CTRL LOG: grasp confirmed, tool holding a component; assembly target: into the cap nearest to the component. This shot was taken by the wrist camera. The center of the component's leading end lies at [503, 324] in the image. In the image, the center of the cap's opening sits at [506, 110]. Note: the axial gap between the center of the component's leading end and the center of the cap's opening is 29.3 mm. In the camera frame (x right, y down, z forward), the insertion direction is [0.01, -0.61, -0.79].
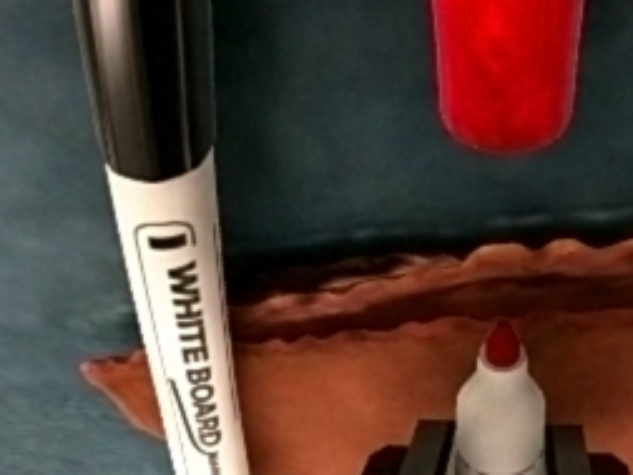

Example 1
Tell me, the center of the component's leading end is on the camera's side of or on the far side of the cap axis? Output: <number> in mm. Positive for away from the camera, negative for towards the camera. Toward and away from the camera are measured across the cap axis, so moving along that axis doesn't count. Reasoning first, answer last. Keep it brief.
Leading end at [503, 324], cap at [506, 110]
Gap along the axis ≈ 29.3 mm
Pushed straight in, it lands at [506, 158]
Its miss has a component of 48.0 px towards the camera
Scale that way ≈ 5.91 px/mm
Offset = 48.0 / 5.91 = 8.1 mm
Final answer: -8.1
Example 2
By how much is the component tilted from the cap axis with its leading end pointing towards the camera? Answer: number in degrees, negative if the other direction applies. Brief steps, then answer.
Leading end at [503, 324]
30 mm back along its center line: [499, 454]
If it were straight, that would be at [501, 441]
The difference has a component of 14.1 px towards the camera
At about 5.54 px/mm, that's 14.1 / 5.54 = 2.5 mm
Its back end leans asin(2.5 / 30) = 5° that way, so its leading end points away from the camera
Final answer: -5
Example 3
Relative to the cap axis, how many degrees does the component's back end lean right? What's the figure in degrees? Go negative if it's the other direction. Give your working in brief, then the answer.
Leading end at [503, 324]
30 mm back along its center line: [499, 454]
If it were straight, that would be at [501, 441]
The difference has a component of 2.0 px left
At about 6.41 px/mm, that's 2.0 / 6.41 = 0.3 mm
Its back end leans asin(0.3 / 30) = 1° that way, so its leading end points right
Final answer: -1
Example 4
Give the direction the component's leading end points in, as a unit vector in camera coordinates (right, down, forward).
[0.02, -0.67, -0.74]
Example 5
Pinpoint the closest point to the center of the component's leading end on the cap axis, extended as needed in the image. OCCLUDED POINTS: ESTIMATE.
[503, 277]
